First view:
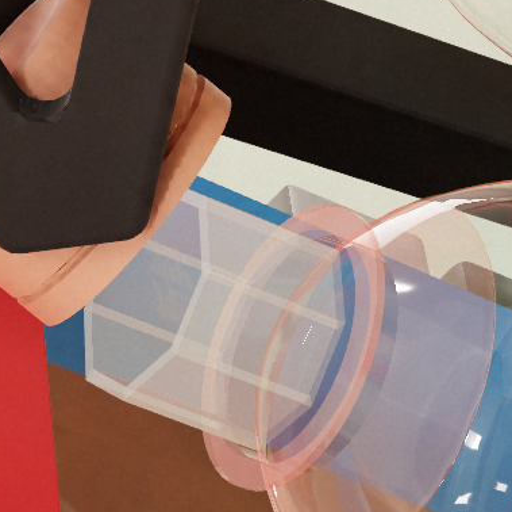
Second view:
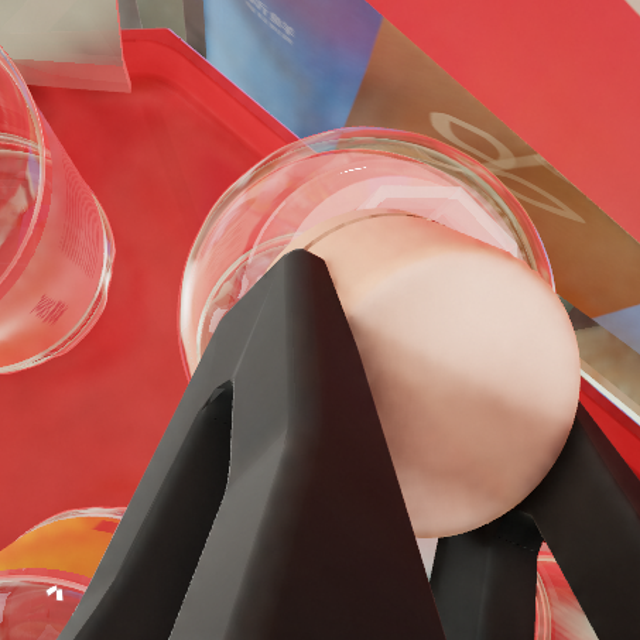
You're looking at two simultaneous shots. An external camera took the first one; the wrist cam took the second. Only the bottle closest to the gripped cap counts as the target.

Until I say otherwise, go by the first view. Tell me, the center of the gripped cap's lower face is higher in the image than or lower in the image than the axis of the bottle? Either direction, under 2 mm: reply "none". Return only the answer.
higher
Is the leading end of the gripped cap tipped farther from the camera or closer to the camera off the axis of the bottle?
closer
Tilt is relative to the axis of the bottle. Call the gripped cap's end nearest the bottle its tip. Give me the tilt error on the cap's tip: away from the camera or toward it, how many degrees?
Toward the camera, 16°
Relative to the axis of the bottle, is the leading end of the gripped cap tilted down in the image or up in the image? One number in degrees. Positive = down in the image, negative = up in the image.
+17
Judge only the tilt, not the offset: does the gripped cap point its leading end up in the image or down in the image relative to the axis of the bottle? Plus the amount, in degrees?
17° down
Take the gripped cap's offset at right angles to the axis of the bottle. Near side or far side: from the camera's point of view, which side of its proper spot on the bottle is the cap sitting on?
Near side
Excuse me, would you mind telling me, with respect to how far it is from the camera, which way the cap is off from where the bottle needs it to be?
Too near the camera
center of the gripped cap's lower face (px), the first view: [136, 210]
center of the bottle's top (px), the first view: [145, 289]
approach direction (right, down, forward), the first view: [0.82, 0.35, 0.46]
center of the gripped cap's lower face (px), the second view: [371, 343]
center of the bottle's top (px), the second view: [421, 282]
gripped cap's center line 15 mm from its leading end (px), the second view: [429, 381]
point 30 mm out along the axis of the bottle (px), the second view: [471, 252]
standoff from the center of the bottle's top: 8.0 mm
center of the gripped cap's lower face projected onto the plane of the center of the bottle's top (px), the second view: [363, 346]
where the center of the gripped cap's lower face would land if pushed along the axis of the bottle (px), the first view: [200, 235]
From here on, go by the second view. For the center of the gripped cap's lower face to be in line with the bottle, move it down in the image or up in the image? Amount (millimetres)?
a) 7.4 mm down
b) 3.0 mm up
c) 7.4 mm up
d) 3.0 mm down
c
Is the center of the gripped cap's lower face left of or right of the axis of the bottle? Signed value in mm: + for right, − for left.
-6.8
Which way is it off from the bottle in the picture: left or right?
Left
